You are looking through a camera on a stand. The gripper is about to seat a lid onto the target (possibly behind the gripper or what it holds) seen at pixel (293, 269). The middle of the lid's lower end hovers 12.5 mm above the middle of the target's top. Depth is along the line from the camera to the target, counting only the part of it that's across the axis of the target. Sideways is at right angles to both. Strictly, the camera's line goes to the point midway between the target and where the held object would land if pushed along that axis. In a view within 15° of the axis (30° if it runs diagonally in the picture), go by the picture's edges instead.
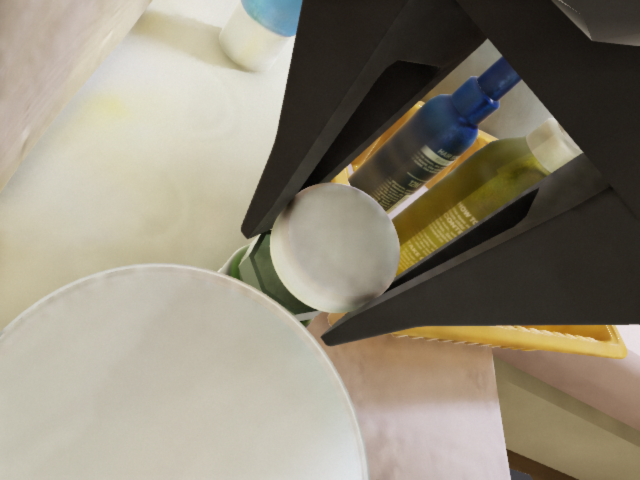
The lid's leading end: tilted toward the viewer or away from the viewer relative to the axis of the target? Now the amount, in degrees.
Away, 16°

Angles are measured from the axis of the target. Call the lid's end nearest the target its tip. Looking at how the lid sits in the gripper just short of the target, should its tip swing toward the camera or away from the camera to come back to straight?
Its tip should swing 16° toward the camera.

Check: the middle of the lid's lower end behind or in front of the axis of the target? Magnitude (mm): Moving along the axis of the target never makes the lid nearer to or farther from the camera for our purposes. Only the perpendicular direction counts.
Behind, 1.5 mm

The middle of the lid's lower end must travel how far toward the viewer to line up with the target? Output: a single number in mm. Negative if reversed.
1.5

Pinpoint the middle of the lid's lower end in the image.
[329, 252]

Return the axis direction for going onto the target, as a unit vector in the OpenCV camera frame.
[-0.56, 0.51, 0.65]

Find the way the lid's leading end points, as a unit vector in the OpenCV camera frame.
[-0.39, 0.38, 0.84]

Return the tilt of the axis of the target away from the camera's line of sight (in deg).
45°

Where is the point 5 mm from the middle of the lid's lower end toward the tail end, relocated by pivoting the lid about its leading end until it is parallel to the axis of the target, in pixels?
[341, 242]

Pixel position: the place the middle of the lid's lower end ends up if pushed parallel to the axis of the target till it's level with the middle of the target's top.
[303, 274]
